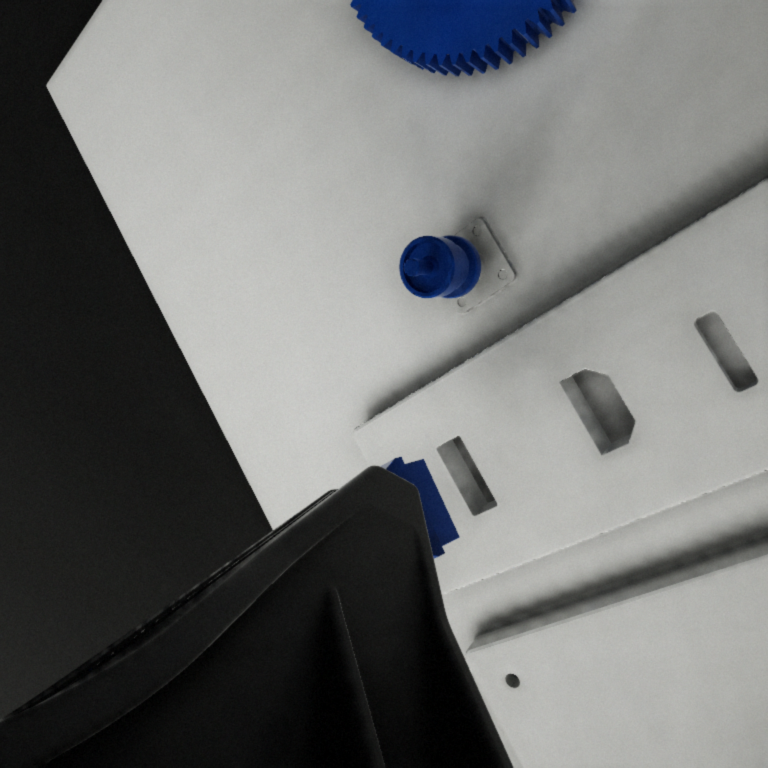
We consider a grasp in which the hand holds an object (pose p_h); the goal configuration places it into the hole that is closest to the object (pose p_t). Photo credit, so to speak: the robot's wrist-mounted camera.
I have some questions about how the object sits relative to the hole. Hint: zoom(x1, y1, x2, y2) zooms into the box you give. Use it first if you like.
zoom(350, 380, 570, 600)
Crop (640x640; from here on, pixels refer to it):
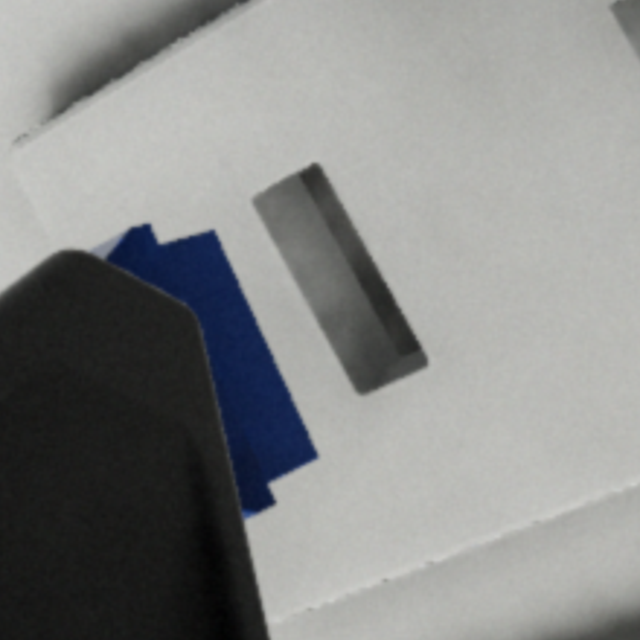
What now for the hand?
Swing the object's rear end 6 degrees right and 6 degrees toward the bottom of the picture, pivoting on its leading end. Shift the object 2 mm left and 1 mm toward the bottom of the picture. Then guide it straight in.
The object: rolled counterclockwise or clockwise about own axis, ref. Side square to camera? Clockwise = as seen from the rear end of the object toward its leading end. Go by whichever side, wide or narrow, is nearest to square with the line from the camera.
counterclockwise
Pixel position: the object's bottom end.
(232, 358)
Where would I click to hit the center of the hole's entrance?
(337, 279)
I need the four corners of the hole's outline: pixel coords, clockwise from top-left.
(248, 196), (316, 159), (431, 364), (358, 397)
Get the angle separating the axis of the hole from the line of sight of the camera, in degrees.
28
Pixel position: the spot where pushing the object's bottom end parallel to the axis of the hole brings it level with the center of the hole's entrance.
(356, 265)
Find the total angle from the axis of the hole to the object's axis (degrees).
8
